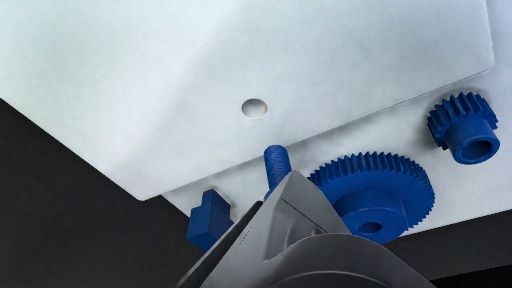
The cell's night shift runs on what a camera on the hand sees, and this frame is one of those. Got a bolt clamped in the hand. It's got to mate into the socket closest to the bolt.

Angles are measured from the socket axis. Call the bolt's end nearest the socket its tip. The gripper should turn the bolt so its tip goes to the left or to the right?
So the tip goes to the right.

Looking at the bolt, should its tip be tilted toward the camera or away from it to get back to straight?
toward

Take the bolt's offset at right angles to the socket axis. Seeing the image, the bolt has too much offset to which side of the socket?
The right

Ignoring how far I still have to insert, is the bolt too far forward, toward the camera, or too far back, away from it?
It's too far back.
